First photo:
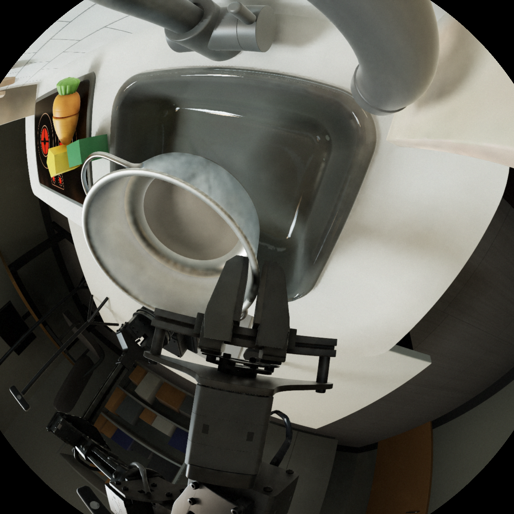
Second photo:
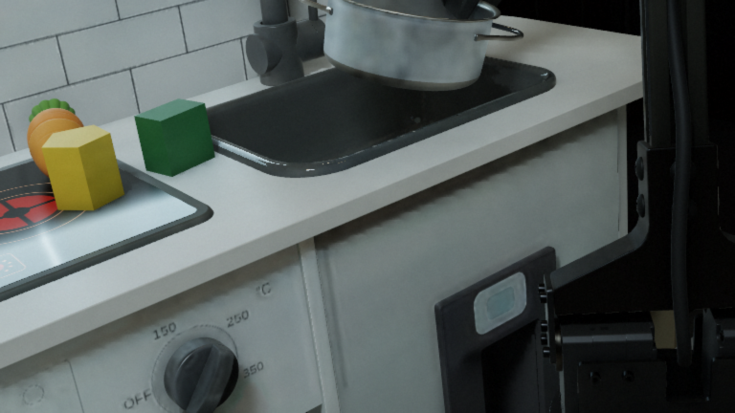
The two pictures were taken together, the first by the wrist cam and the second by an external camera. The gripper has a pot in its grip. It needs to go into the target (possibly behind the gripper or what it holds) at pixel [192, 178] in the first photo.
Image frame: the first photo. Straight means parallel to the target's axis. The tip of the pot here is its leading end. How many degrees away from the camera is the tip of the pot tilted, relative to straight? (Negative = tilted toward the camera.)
6°
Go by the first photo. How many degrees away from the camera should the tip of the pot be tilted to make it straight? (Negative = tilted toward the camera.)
-6°
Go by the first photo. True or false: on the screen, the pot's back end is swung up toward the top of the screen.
False
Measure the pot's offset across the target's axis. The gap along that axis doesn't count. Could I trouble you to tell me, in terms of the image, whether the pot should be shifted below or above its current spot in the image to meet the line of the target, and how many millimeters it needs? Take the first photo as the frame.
Above, 28 mm
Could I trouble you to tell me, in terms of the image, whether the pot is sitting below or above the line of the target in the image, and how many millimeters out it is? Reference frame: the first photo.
Below, 28 mm
